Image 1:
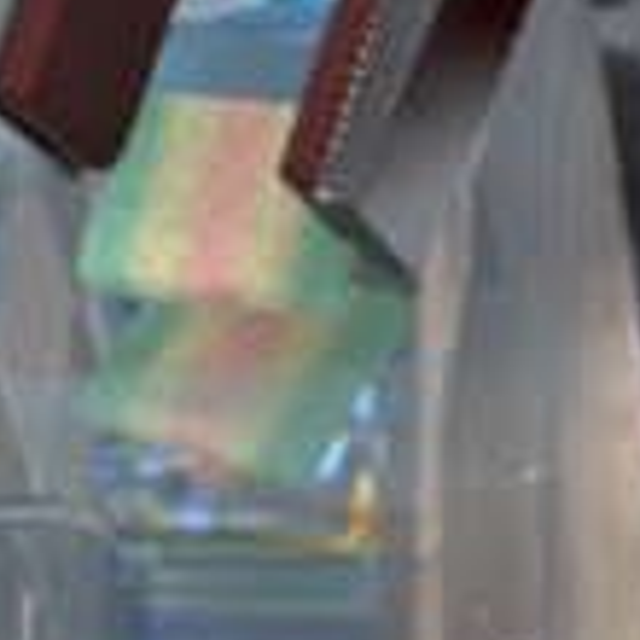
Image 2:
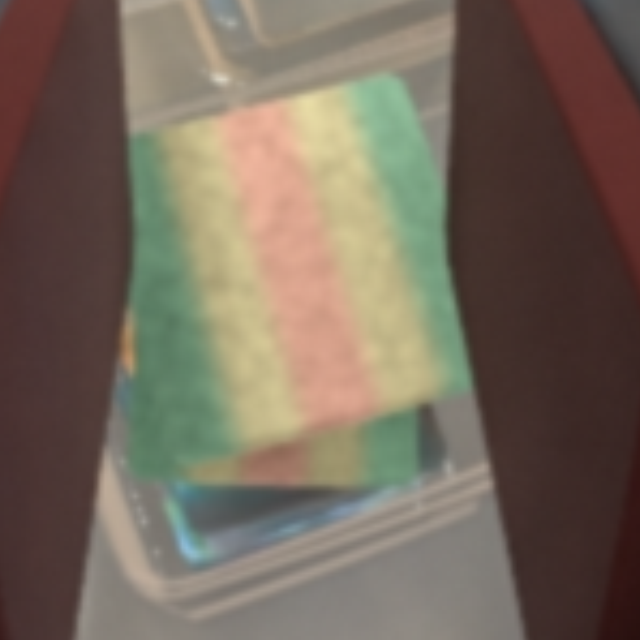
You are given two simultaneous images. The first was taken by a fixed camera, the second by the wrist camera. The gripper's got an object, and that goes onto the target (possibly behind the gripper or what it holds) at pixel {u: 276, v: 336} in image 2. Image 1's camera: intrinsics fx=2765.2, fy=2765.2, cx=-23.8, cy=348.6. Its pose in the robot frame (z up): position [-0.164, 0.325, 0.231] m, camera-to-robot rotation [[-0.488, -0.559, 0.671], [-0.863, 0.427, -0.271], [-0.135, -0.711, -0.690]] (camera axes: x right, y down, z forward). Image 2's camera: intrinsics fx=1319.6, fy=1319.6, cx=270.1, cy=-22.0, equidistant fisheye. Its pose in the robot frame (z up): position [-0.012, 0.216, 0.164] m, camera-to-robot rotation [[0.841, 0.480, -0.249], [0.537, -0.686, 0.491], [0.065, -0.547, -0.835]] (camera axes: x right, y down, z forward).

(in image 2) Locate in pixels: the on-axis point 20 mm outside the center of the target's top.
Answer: [299, 234]
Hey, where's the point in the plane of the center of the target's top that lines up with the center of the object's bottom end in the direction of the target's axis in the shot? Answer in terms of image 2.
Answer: [277, 339]
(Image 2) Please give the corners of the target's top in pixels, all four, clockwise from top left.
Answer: [140, 195], [413, 205], [422, 483], [124, 475]
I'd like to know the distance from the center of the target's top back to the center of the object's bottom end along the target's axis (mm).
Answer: 14.5
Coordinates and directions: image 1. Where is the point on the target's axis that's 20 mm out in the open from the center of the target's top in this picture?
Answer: [224, 162]
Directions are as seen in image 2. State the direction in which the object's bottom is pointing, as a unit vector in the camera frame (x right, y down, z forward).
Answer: [0.00, 0.55, 0.83]
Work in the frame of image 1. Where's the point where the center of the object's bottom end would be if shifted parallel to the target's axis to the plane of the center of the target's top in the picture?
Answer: [242, 344]
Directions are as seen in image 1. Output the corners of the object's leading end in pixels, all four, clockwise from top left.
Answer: [125, 111], [378, 134], [343, 323], [74, 295]
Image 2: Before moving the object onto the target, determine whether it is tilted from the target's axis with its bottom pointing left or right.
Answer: Right
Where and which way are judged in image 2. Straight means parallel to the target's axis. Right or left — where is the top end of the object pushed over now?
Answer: It is pushed over to the left.
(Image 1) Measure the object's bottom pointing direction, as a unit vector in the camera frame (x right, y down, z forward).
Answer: [0.08, 0.69, 0.72]
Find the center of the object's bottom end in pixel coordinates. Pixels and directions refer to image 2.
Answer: [293, 270]
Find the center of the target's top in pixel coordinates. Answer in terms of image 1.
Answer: [242, 346]
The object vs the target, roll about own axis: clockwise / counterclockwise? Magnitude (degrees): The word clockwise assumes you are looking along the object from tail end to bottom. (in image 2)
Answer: 16.0° counterclockwise
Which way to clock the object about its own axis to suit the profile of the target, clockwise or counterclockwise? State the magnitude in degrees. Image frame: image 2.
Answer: 16.0° clockwise
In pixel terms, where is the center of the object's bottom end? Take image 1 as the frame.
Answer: [230, 213]
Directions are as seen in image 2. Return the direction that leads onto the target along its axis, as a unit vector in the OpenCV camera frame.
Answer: [-0.06, 0.55, 0.83]
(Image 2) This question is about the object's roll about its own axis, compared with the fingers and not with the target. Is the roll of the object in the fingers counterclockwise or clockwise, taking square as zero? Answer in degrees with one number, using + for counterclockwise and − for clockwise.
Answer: 14.7
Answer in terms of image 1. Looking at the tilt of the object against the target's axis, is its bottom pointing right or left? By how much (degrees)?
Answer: 3.4° left
